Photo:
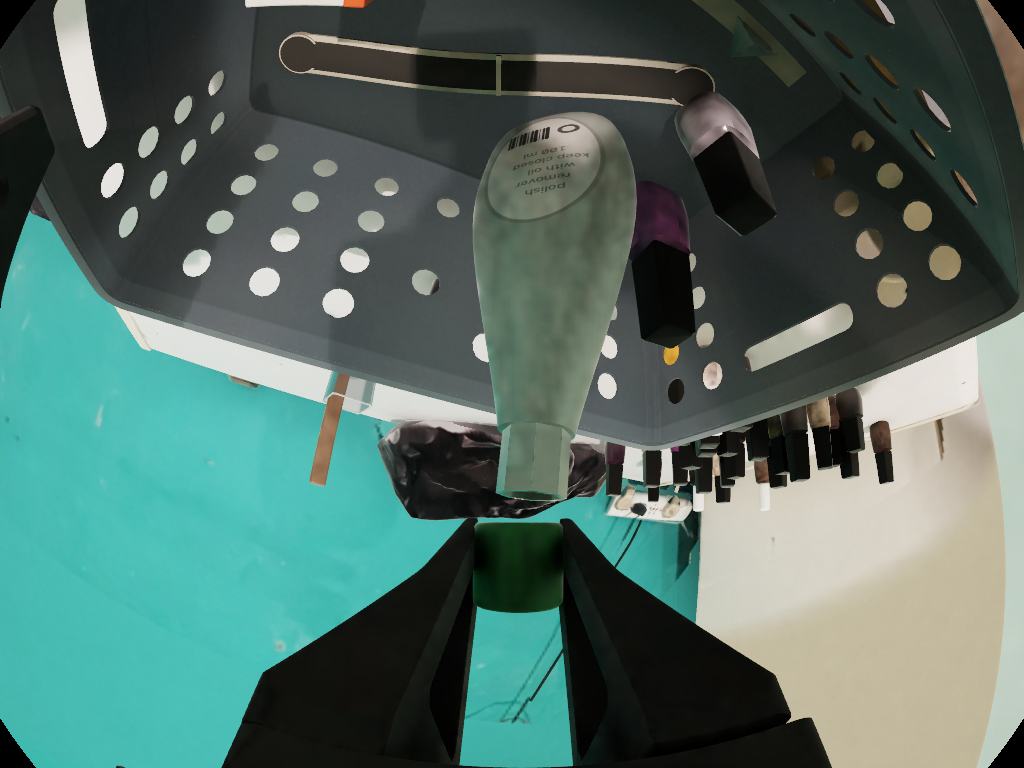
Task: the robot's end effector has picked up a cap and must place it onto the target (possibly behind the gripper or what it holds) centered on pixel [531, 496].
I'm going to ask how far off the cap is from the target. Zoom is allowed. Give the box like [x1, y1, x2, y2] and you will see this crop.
[440, 470, 600, 630]
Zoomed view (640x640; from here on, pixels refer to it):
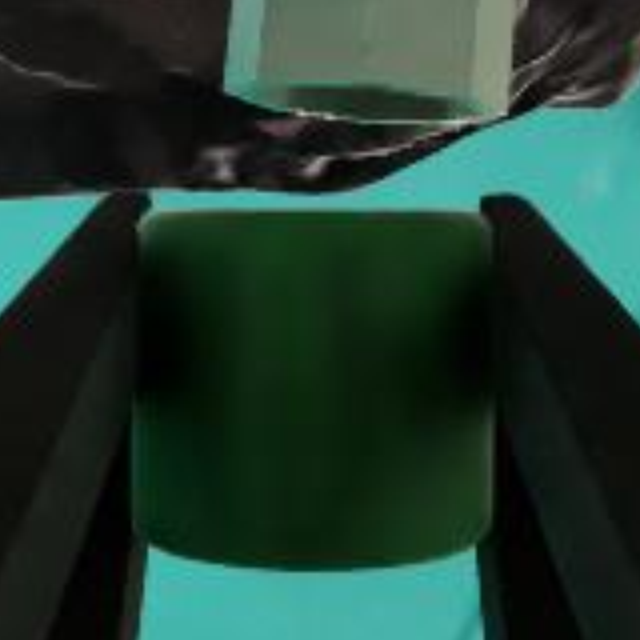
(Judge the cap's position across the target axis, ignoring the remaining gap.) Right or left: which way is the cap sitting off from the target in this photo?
left
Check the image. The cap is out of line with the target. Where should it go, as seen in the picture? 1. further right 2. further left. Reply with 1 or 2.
1
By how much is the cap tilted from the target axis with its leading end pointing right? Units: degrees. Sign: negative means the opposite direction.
-5.0
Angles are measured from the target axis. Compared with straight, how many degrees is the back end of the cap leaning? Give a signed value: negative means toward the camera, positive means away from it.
+4.3°
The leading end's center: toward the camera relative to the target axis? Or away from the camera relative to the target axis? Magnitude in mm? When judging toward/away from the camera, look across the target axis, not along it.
Away, 2.6 mm
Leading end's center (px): [314, 209]
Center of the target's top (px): [364, 104]
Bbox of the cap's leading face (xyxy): [136, 206, 491, 210]
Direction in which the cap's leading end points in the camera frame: [0.01, -0.95, 0.33]
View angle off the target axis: 81.8°
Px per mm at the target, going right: 15.8
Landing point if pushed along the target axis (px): [324, 106]
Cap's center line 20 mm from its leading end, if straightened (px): [283, 515]
